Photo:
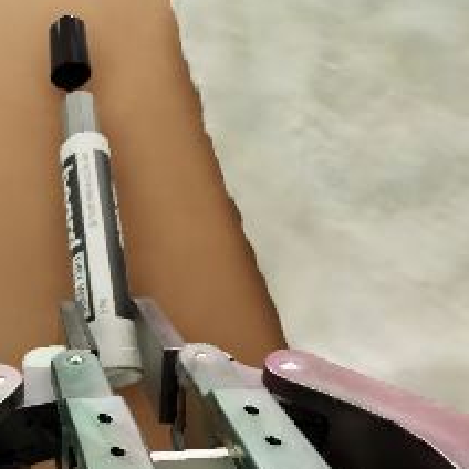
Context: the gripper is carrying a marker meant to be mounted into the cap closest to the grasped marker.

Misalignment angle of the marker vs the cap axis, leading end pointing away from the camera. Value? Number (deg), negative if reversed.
8
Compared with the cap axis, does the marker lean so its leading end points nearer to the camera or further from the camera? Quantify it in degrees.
Further, 8°
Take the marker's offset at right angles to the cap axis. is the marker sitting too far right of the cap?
yes
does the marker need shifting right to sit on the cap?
no
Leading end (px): (78, 103)
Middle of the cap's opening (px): (71, 75)
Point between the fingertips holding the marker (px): (104, 328)
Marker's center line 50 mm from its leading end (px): (90, 201)
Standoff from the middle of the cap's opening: 14.3 mm
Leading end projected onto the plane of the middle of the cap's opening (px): (76, 75)
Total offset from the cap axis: 2.1 mm
